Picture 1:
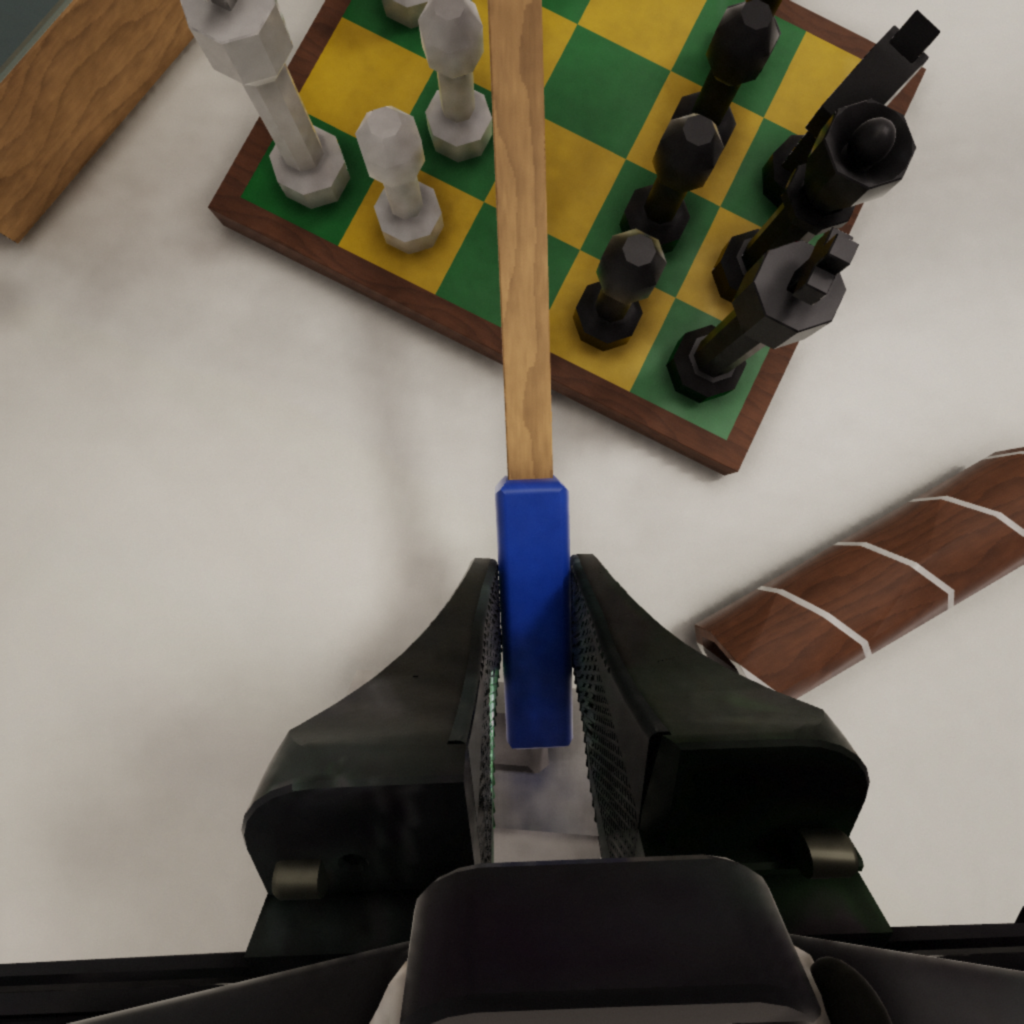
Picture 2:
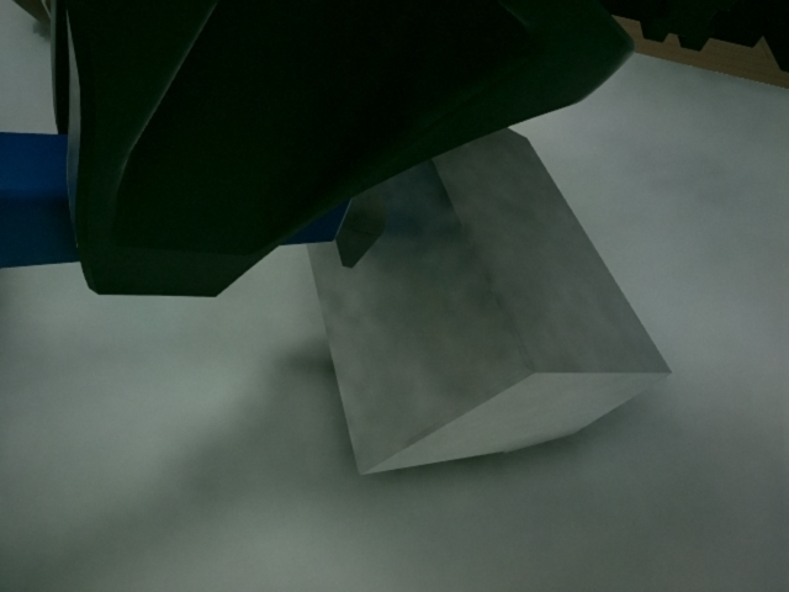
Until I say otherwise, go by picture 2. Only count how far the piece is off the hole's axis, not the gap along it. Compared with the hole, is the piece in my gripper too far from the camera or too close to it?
It's too far from the camera.
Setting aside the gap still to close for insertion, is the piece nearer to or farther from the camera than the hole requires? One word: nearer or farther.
farther
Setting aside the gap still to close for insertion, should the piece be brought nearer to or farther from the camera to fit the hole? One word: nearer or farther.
nearer
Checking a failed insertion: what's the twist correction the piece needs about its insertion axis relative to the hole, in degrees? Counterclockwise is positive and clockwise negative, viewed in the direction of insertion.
-2°
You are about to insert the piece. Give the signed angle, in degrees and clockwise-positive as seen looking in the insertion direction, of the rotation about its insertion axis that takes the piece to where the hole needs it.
+2°
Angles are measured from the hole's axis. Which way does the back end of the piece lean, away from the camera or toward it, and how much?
Away from the camera, 2 degrees.
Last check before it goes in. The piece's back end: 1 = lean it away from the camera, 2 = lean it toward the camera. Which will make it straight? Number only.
2
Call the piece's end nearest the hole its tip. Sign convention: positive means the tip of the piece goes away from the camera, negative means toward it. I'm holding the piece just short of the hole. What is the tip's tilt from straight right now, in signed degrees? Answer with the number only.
-2
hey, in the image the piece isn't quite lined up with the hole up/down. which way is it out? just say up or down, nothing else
up
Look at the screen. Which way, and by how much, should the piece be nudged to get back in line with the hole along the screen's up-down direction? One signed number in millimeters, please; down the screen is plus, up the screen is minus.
+3.8 mm
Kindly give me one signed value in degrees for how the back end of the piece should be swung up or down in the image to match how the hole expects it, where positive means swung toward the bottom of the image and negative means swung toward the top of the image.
-15°
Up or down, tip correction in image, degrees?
Down 15°
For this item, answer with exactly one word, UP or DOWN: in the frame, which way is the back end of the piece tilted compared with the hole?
DOWN
